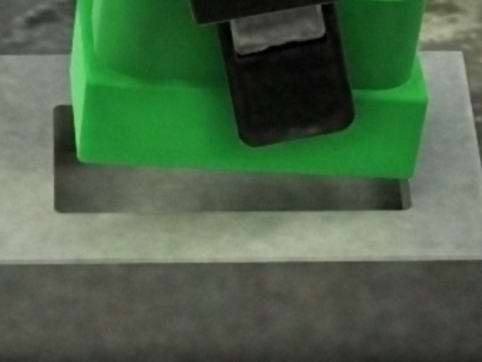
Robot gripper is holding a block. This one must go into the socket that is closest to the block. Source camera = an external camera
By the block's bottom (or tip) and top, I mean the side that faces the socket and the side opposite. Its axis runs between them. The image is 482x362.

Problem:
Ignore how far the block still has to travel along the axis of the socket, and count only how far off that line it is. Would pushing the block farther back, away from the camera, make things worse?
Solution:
Yes
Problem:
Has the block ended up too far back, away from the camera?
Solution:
Yes
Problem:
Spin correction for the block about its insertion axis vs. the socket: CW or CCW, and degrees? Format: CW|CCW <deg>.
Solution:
CW 2.3
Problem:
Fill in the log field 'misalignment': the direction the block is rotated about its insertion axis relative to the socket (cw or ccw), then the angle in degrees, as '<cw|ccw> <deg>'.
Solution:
ccw 2.3
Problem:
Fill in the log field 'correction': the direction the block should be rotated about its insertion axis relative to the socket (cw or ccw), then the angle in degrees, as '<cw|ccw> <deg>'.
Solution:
cw 2.3
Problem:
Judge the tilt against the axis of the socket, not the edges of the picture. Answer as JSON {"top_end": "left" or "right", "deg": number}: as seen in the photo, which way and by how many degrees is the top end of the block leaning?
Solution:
{"top_end": "right", "deg": 5.8}
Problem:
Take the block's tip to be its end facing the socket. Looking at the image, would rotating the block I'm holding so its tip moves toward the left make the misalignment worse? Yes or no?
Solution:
Yes
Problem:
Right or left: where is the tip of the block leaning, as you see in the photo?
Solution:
left
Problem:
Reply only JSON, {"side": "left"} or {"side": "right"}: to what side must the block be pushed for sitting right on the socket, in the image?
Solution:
{"side": "left"}
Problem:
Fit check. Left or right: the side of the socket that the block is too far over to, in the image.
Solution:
Right
